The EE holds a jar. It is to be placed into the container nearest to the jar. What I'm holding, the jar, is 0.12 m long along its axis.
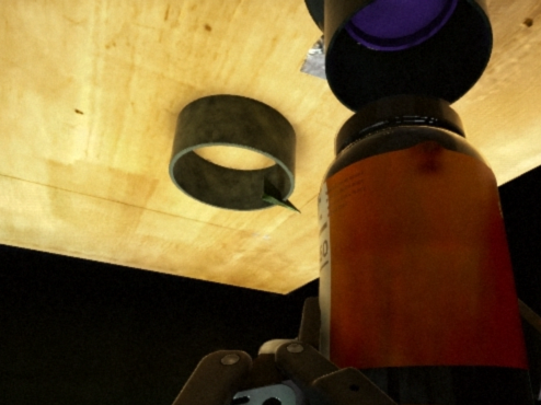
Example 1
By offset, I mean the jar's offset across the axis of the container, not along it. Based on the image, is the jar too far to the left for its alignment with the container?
Yes

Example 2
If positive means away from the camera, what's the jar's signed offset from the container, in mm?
-6 mm
